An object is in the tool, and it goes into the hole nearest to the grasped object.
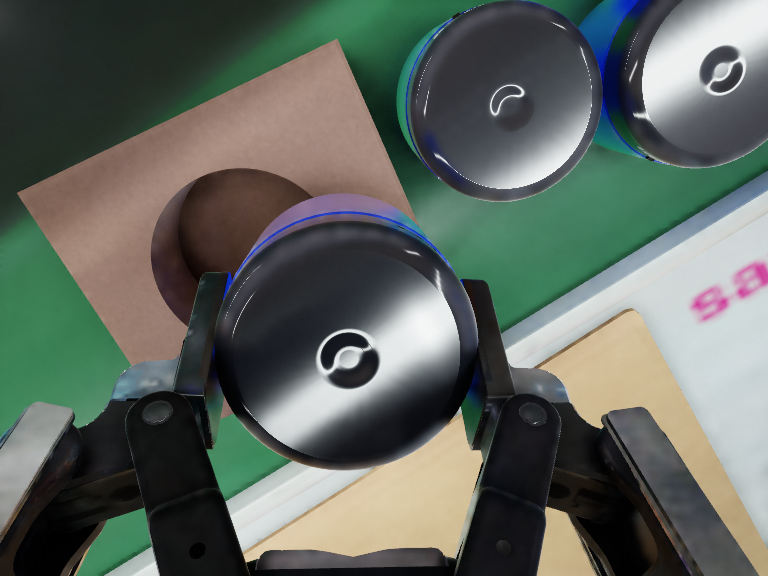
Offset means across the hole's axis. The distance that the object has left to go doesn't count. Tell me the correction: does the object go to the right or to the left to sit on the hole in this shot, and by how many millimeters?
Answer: To the left, 30.7 millimeters
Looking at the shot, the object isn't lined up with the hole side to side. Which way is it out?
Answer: Right
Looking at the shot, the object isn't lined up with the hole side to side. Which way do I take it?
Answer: Left
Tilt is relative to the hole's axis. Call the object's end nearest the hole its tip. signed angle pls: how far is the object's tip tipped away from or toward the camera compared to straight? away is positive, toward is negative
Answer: +4°
